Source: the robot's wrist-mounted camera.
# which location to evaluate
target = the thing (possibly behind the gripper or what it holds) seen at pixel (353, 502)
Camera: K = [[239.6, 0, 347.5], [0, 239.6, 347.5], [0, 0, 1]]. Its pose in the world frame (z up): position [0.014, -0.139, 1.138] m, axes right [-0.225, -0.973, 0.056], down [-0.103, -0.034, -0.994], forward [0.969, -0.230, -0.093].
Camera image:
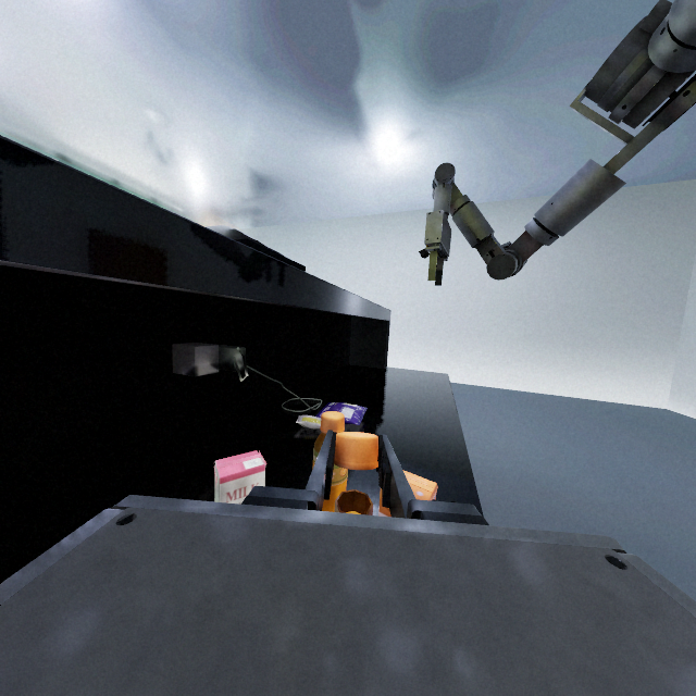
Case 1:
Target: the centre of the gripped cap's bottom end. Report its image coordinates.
(355, 463)
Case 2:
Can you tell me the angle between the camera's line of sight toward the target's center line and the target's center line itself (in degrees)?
52 degrees
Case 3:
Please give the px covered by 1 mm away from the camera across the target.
1.1
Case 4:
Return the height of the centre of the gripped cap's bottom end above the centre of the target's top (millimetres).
23.0 mm
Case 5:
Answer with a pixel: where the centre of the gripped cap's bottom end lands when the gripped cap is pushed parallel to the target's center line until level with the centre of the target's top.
(354, 494)
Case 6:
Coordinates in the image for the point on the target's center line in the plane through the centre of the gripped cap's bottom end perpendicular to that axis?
(355, 469)
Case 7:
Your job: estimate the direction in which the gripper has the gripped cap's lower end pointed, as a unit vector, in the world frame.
[-0.30, 0.07, -0.95]
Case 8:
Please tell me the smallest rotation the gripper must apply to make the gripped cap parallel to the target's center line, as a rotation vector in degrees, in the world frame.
[-4, -17, 0]
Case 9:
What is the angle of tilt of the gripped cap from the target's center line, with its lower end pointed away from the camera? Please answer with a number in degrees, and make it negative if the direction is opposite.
-18
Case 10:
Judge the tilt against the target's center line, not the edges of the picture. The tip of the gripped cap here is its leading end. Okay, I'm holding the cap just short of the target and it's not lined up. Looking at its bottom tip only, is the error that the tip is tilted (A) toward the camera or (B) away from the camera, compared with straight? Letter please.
A
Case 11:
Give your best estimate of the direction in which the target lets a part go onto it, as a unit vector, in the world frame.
[0.00, 0.00, -1.00]
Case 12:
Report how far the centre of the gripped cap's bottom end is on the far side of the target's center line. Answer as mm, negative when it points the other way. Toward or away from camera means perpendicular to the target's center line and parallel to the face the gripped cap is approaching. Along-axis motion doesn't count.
6.8
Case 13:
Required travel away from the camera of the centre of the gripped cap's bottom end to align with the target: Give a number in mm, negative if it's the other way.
-6.8
